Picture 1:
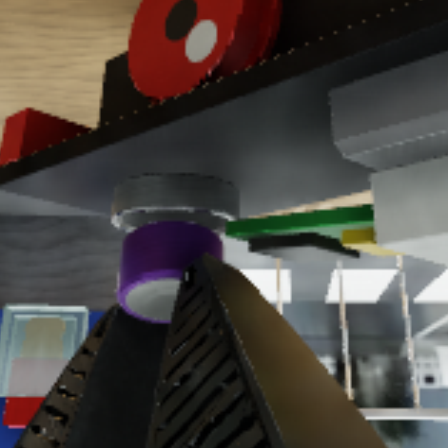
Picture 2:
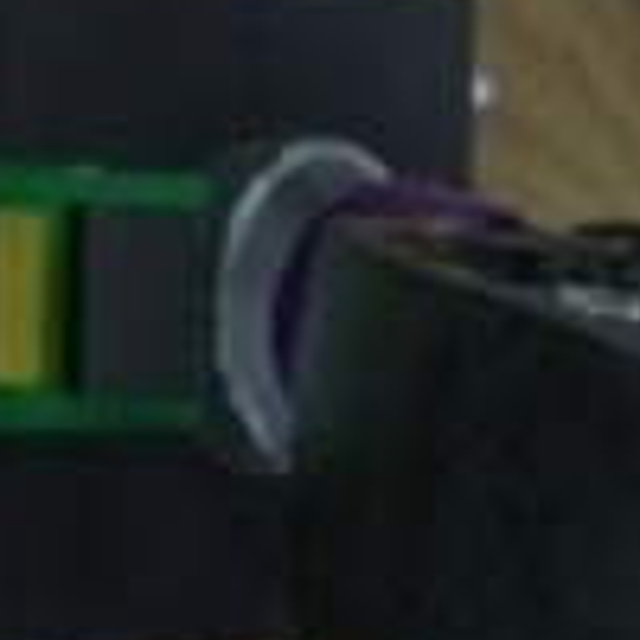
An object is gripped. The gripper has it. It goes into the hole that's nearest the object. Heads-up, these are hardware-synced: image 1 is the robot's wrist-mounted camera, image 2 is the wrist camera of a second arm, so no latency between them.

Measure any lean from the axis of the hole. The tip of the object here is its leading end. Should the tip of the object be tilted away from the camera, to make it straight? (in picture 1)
No
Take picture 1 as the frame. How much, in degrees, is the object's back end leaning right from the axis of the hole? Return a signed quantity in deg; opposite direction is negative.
0
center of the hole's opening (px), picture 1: [175, 223]
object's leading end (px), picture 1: [173, 245]
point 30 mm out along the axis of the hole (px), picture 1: [165, 417]
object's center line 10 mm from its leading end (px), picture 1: [170, 300]
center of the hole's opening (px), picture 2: [326, 307]
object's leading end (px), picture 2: [372, 308]
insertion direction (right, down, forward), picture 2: [-0.70, -0.08, 0.71]
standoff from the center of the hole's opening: 3.8 mm
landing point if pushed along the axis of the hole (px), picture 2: [328, 308]
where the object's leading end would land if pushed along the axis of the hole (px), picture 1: [174, 223]
